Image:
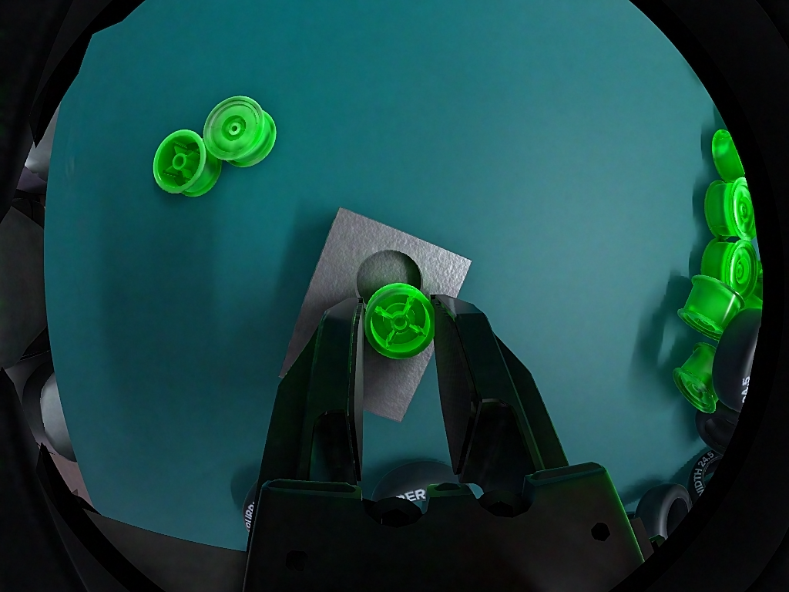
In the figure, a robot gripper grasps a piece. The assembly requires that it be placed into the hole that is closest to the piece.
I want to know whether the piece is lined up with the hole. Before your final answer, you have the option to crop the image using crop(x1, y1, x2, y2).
crop(260, 200, 490, 430)
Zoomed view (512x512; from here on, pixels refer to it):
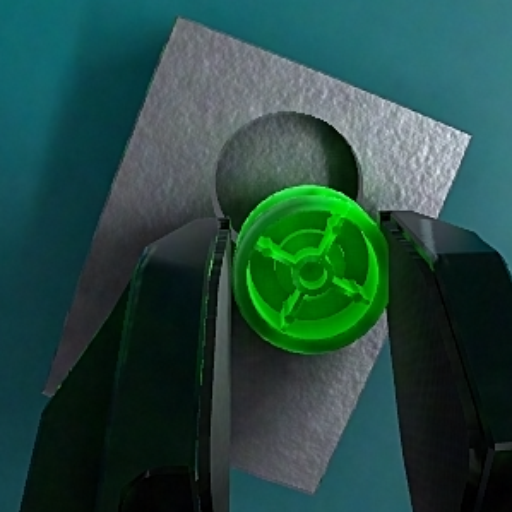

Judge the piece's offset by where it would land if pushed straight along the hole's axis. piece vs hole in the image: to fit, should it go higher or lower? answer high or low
high

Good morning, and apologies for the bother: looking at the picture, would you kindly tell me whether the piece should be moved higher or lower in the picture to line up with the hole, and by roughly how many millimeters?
Higher, by 9.3 mm

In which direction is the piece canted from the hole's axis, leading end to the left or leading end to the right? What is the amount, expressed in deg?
1° left

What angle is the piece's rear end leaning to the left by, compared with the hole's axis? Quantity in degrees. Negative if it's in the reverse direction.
-1

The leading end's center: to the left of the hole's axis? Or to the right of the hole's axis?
Right

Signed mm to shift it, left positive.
2.9 mm

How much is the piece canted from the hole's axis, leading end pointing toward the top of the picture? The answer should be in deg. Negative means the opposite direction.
-1

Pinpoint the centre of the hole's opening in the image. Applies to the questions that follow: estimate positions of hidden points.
[287, 188]

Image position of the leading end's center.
[308, 257]

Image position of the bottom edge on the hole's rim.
[287, 263]

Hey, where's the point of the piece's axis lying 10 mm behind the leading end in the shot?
[312, 272]

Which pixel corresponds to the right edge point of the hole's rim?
[363, 188]

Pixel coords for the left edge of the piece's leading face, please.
[234, 258]

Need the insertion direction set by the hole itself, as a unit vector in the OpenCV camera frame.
[-0.02, -0.15, 0.99]

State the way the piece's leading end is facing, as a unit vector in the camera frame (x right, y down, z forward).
[-0.04, -0.14, 0.99]

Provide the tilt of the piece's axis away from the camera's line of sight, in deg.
11

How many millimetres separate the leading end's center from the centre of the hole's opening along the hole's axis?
Hard to tell when looking along the axis: probably 0 to 8 mm. A side view would settle it.

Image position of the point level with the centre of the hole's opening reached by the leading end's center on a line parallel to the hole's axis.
[307, 253]

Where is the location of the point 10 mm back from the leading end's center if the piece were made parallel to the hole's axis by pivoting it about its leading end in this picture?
[310, 274]

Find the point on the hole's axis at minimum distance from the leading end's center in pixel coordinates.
[287, 191]
